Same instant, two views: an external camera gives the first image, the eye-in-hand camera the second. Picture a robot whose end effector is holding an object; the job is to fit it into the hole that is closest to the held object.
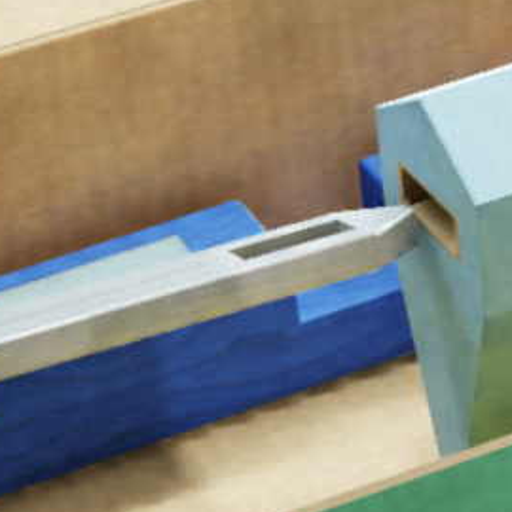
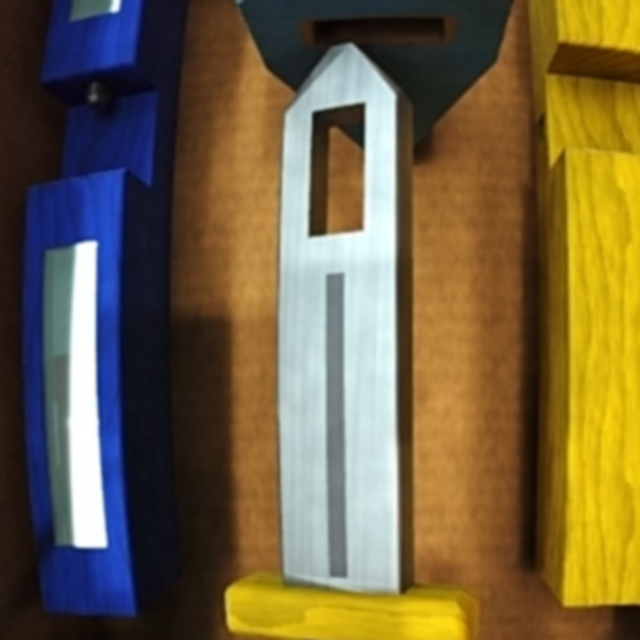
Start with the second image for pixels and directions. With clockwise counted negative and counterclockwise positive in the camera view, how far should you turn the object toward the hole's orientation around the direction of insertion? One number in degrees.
-17°

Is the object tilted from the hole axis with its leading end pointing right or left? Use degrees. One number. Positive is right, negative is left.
1

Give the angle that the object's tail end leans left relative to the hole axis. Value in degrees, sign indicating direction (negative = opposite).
1

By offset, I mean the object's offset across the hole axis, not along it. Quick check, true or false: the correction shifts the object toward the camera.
True

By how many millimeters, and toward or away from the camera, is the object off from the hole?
5.3 mm away from the camera.

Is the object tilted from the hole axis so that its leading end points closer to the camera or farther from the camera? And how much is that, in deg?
Farther, 2 degrees

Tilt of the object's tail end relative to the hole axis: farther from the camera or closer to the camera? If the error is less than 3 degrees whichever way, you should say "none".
none

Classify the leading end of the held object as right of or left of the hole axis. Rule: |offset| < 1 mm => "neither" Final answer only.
Left

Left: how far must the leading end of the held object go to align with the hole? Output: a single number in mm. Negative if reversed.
-4.6
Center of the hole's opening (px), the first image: (428, 211)
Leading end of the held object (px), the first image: (414, 224)
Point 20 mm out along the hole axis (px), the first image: (326, 244)
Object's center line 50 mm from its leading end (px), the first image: (154, 298)
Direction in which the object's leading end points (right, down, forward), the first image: [0.90, -0.27, 0.33]
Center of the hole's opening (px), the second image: (377, 30)
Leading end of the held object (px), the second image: (348, 51)
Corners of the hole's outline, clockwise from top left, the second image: (307, 21), (447, 17), (444, 42), (313, 46)
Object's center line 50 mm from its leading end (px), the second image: (344, 342)
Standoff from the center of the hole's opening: 0.9 mm
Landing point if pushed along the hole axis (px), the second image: (349, 46)
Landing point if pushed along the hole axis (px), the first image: (418, 222)

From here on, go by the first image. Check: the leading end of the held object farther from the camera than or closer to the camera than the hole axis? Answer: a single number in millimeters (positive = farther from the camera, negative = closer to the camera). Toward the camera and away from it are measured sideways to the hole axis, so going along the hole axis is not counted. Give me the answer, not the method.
6.9
